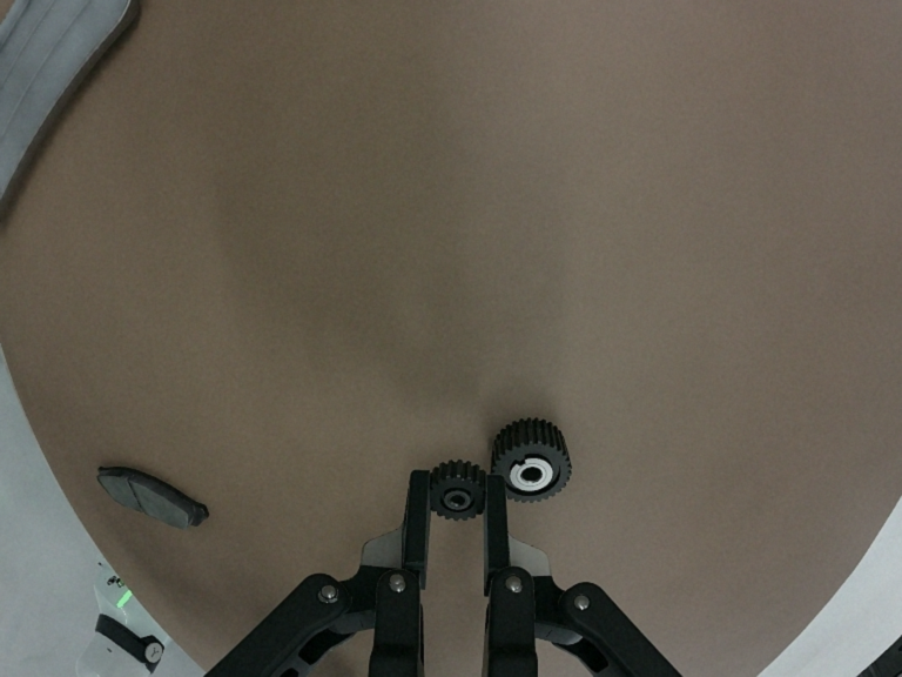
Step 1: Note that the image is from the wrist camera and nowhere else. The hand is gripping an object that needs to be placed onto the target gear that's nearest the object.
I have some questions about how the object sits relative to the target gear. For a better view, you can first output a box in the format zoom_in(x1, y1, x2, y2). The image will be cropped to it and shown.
zoom_in(290, 280, 640, 630)
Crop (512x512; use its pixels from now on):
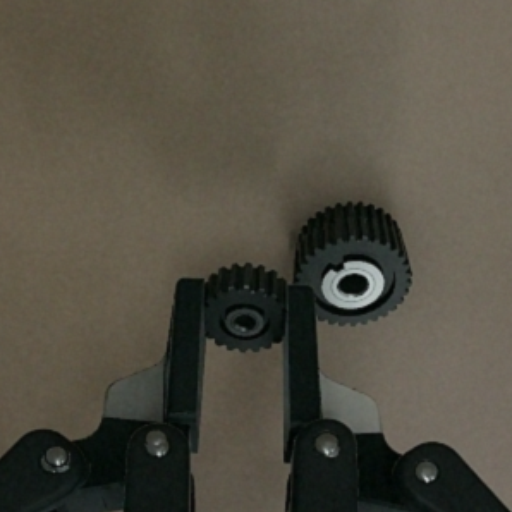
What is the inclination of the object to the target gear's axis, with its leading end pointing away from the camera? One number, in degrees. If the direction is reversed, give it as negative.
0
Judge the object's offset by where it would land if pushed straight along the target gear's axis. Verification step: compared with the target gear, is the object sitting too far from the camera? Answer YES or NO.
NO
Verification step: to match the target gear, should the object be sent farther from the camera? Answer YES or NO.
YES
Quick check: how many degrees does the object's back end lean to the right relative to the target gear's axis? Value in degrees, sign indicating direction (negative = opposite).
2
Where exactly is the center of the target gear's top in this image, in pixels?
(353, 286)
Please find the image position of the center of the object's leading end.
(246, 296)
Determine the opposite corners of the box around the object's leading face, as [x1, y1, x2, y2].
[201, 261, 291, 328]
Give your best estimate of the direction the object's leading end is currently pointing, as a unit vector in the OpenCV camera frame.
[0.07, -0.35, 0.93]
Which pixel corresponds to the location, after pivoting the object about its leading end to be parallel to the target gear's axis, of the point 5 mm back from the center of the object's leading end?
(245, 309)
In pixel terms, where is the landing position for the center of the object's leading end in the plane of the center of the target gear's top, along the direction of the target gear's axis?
(250, 267)
